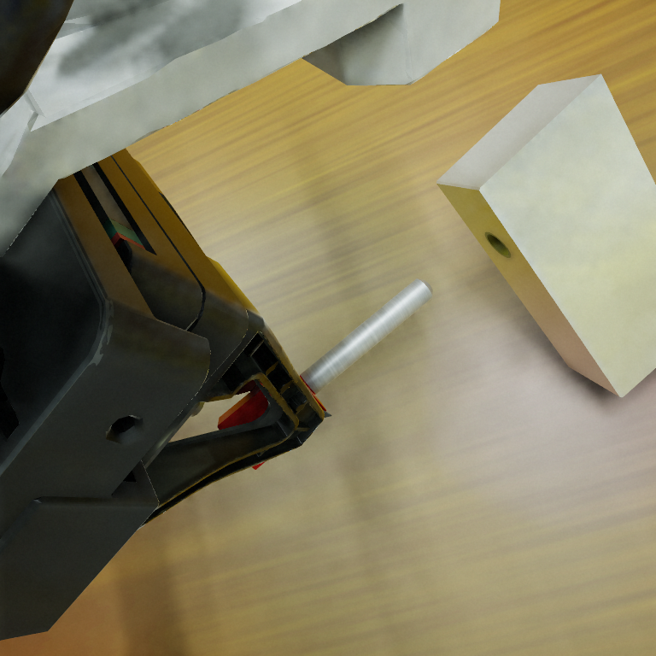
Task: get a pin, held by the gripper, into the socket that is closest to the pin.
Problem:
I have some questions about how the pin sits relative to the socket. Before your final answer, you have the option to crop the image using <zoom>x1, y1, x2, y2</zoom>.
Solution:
<zoom>340, 200, 550, 410</zoom>
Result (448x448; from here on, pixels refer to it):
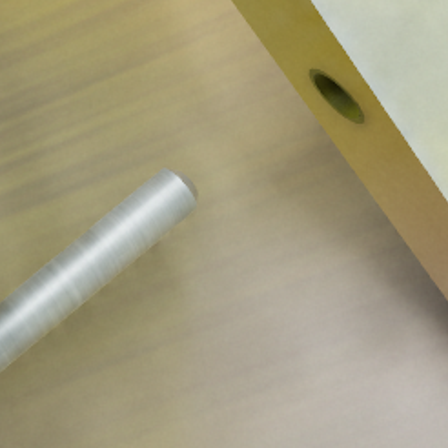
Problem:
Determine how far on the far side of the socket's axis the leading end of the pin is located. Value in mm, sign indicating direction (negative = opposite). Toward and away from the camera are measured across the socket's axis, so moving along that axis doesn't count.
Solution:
10
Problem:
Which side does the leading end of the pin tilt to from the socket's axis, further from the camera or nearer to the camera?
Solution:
Further
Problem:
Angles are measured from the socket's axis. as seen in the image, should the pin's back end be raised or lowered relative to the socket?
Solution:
it should be lowered.
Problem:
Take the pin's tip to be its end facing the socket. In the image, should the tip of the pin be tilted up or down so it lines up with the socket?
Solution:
up
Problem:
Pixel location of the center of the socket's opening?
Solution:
x=336, y=96
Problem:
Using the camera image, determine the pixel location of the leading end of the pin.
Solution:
x=186, y=182
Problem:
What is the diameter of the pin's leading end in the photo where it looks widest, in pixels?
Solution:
53 px
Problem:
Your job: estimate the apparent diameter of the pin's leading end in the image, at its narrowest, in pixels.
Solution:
15 px
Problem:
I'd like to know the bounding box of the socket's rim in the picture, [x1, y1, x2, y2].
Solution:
[313, 73, 359, 119]
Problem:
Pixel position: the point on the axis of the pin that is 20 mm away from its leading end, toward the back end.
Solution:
x=85, y=266
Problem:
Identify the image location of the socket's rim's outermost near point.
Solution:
x=343, y=90
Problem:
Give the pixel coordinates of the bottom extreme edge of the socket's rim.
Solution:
x=358, y=118
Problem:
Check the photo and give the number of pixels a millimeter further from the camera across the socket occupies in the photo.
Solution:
2.2
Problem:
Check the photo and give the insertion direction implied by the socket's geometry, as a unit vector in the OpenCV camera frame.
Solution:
[0.73, -0.68, -0.05]
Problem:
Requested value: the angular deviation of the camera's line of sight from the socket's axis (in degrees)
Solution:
73°
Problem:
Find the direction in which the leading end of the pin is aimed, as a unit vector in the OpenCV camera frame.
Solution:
[0.77, -0.63, 0.08]
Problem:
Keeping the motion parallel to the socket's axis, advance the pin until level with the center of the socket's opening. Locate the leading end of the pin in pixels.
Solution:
x=294, y=81
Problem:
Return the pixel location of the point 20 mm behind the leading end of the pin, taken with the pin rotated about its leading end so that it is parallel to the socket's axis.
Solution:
x=89, y=273
